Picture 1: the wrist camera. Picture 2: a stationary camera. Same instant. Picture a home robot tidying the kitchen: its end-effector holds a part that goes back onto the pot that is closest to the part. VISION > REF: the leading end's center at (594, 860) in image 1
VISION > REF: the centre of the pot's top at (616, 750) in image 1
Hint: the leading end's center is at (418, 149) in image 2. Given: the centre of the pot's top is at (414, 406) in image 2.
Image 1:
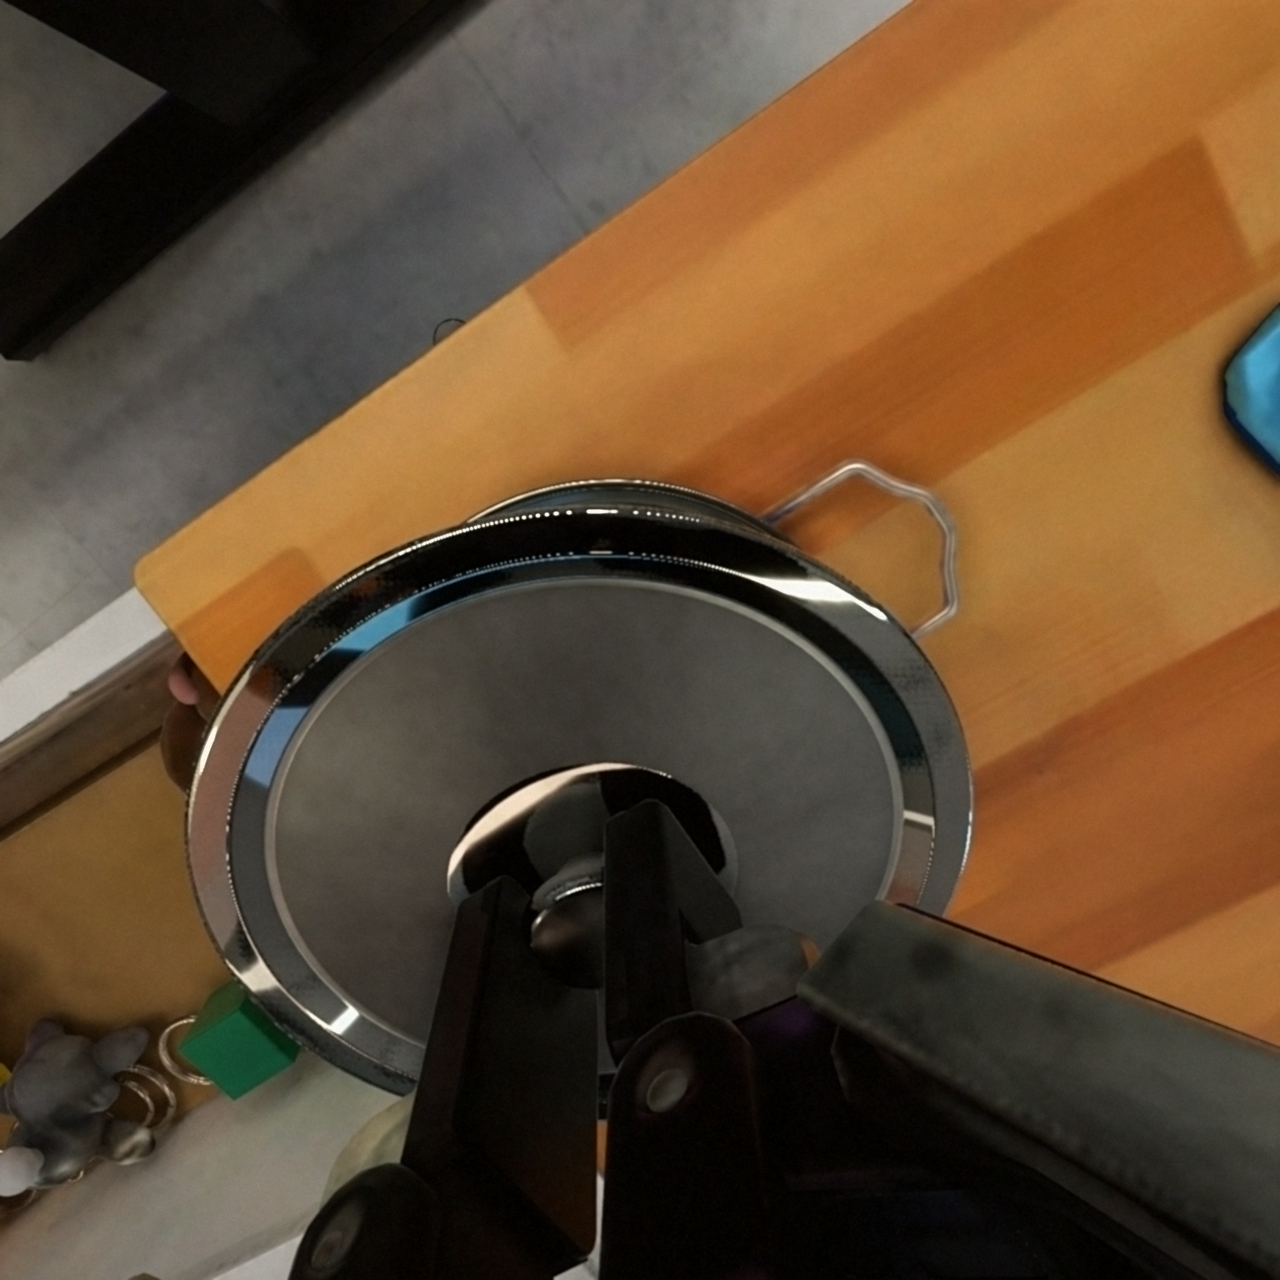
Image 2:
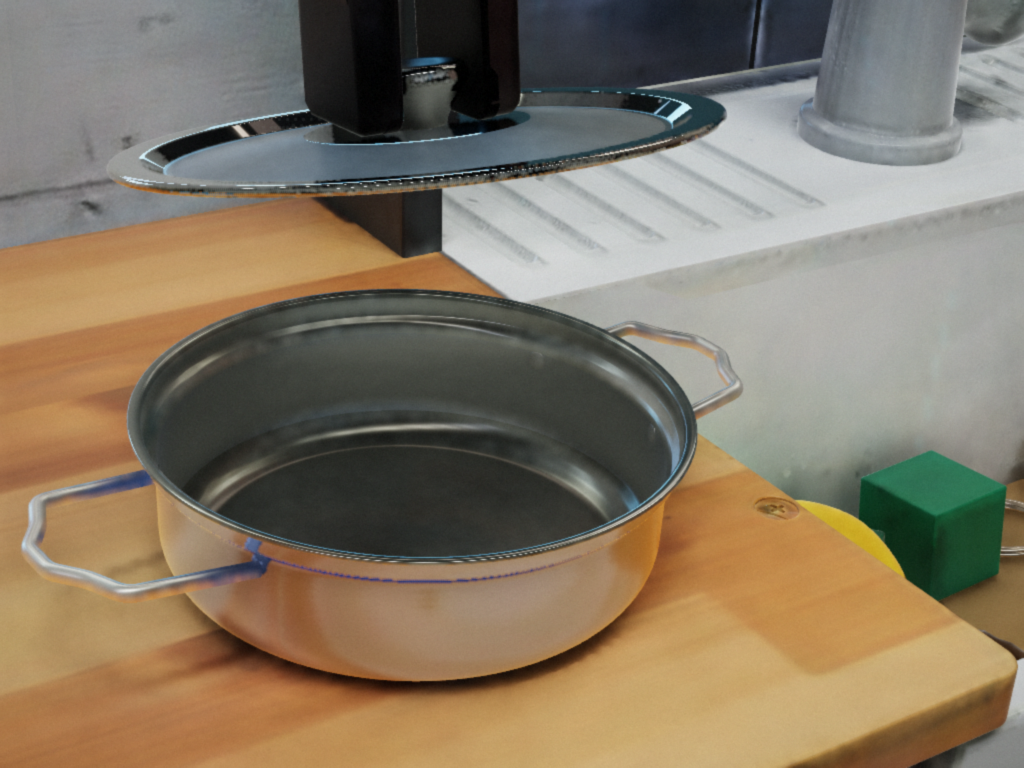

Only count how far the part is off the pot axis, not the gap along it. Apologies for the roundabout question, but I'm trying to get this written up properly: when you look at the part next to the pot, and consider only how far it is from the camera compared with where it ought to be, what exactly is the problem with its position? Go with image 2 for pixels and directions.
It's too close to the camera
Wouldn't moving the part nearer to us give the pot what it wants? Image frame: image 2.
No
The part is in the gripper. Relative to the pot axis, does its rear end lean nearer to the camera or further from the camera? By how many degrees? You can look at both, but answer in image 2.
12.3 degrees further
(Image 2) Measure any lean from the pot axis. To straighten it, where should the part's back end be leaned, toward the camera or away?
It should be leaned toward the camera.
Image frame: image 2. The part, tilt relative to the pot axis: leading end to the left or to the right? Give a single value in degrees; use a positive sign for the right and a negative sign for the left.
7.3
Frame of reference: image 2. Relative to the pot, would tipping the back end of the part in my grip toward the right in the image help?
Yes
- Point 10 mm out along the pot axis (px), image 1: (612, 773)
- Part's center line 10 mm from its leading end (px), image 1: (597, 916)
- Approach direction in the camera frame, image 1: [0.05, -0.27, 0.96]
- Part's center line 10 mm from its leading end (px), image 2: (412, 87)
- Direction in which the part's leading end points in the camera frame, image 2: [0.08, 0.96, 0.27]
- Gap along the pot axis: 50.3 mm
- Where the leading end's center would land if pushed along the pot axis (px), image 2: (409, 422)
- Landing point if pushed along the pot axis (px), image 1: (620, 721)
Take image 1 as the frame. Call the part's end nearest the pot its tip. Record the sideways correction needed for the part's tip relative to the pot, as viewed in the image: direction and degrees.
Right, 9.7°
